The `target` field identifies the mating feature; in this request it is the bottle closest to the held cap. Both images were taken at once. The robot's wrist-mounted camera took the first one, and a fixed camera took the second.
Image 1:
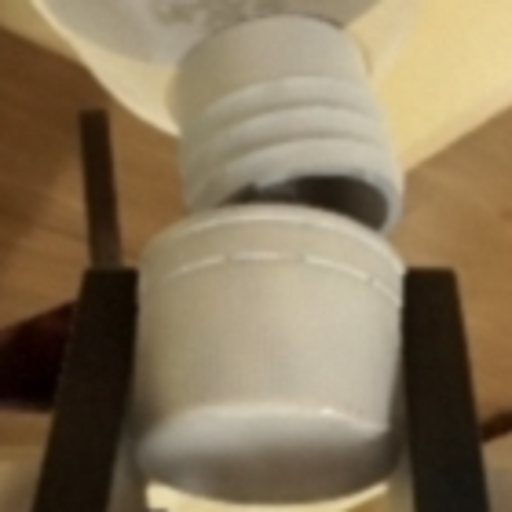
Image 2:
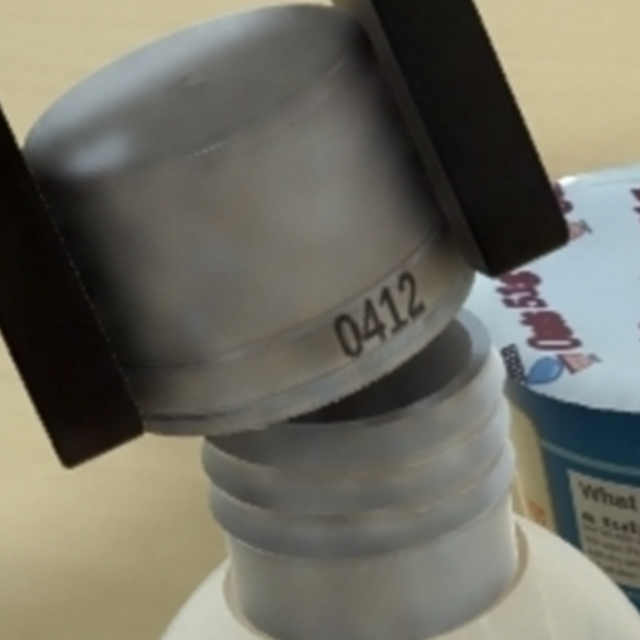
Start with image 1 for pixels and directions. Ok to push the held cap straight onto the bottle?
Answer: No. Tilt the held cap's back end 11° right and 6° farther from the camera, pivoting on its leading end. Shift the held cap 4.8 mm right and 2.4 mm closer to the camera. Then slide it straight on.
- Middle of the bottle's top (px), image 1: (301, 227)
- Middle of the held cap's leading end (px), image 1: (272, 283)
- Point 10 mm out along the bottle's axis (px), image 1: (317, 300)
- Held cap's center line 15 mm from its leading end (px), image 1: (269, 396)
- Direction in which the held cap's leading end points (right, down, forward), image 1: [0.01, -0.88, 0.48]
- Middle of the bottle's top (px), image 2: (344, 359)
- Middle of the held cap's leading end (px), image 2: (293, 330)
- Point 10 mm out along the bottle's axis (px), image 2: (328, 254)
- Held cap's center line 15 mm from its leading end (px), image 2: (227, 173)
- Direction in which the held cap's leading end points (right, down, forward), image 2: [0.31, 0.85, 0.42]
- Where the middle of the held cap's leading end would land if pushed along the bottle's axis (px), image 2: (302, 387)
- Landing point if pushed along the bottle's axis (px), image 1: (264, 245)

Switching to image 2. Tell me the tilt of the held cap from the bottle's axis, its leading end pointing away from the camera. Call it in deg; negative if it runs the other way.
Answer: -3

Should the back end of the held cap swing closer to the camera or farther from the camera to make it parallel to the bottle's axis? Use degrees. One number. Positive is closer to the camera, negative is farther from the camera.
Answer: 3

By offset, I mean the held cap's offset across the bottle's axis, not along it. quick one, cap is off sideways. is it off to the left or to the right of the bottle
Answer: to the left

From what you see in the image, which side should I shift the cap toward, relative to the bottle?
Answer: The right
